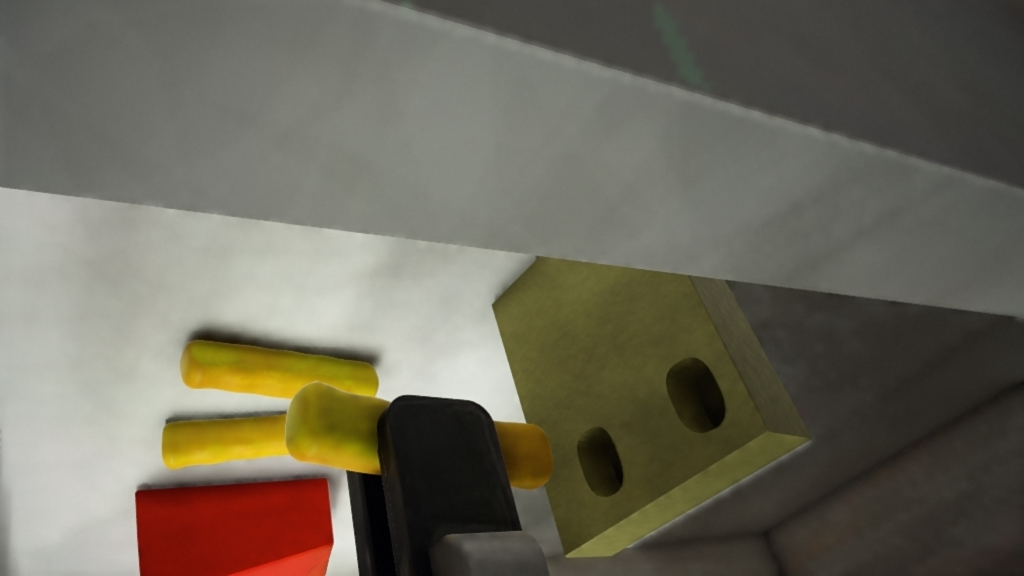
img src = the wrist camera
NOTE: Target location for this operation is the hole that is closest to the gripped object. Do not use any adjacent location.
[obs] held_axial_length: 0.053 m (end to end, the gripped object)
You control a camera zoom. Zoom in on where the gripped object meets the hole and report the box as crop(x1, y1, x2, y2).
crop(290, 186, 680, 576)
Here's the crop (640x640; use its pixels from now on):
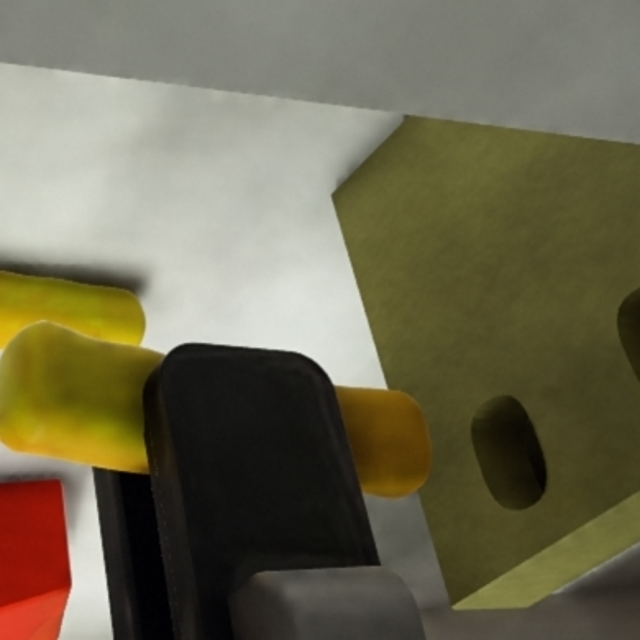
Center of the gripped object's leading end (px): [415, 445]
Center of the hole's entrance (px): [507, 452]
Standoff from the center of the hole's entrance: 19.9 mm
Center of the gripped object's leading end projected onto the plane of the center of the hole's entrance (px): [522, 454]
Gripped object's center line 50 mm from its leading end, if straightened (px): [50, 413]
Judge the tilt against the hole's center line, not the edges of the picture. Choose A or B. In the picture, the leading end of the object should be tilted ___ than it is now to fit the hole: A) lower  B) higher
B
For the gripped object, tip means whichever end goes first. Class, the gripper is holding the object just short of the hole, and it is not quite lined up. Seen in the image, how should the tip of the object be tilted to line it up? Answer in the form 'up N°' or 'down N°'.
up 3.4°
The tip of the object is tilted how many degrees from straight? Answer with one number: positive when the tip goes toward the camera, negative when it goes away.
+6.1°
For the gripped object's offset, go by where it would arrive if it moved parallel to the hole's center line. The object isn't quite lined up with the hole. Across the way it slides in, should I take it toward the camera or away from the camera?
away
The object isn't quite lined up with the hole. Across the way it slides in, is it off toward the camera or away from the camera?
toward
